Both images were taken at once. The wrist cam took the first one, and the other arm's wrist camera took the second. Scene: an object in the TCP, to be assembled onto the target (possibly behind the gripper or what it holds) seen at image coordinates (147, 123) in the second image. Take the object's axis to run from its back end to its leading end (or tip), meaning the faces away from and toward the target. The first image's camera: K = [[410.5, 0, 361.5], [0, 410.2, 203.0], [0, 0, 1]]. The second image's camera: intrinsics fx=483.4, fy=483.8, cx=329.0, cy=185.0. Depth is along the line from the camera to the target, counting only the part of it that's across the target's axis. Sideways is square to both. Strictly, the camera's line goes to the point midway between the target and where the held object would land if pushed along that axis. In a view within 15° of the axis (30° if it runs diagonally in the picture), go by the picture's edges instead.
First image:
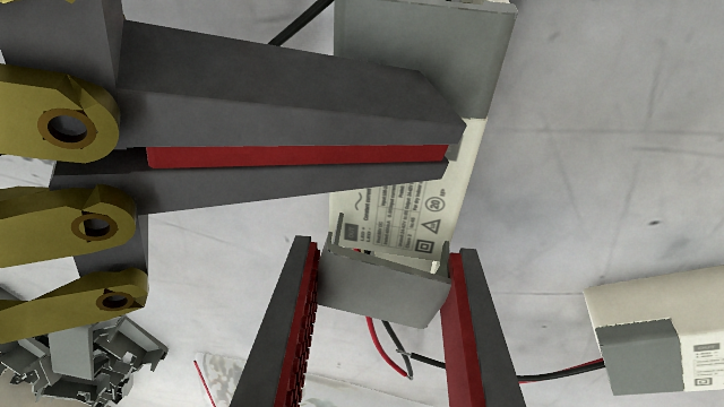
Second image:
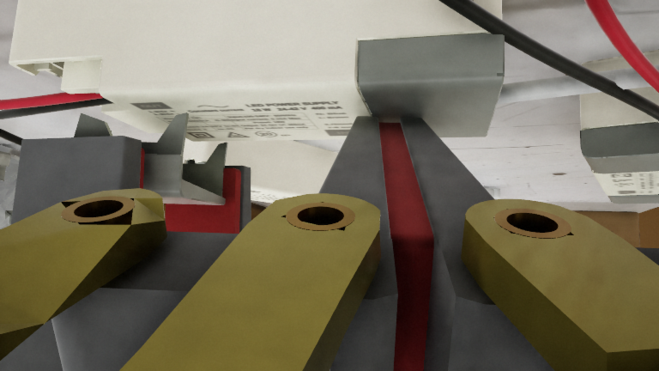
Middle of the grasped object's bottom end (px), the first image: (384, 249)
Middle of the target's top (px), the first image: (402, 264)
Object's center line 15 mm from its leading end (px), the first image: (382, 286)
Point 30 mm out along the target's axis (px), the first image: (394, 341)
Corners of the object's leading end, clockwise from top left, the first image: (339, 212), (449, 241), (423, 282), (324, 257)
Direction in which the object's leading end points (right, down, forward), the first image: [0.08, -0.65, 0.76]
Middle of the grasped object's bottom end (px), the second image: (165, 128)
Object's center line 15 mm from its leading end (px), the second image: (161, 191)
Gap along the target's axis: 3.6 mm
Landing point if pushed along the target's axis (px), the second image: (166, 114)
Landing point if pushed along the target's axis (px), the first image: (385, 241)

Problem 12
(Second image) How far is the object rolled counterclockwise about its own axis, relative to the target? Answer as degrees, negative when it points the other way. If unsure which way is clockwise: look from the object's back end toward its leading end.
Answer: -12

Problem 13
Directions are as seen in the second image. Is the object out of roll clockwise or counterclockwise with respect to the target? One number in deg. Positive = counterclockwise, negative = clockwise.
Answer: -12

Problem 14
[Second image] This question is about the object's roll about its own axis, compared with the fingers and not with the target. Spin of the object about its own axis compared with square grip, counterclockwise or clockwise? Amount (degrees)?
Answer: Clockwise, 13°

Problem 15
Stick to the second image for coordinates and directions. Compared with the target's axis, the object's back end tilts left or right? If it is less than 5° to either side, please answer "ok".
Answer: ok

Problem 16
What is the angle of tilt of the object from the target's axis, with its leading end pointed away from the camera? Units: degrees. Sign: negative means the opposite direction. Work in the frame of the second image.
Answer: -3

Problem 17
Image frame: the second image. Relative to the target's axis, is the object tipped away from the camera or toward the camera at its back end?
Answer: Away

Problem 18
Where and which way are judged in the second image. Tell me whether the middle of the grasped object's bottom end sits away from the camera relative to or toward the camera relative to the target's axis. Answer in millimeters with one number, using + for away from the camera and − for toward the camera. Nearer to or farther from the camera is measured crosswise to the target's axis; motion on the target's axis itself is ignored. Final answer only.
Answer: -11.4

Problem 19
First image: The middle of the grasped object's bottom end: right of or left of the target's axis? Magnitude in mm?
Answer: Left, 6.6 mm

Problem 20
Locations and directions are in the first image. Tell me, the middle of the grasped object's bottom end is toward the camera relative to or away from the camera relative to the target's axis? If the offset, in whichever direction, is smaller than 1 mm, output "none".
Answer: Toward

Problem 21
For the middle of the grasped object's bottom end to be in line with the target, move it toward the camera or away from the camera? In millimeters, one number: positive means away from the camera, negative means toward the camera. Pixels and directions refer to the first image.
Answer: 10.2
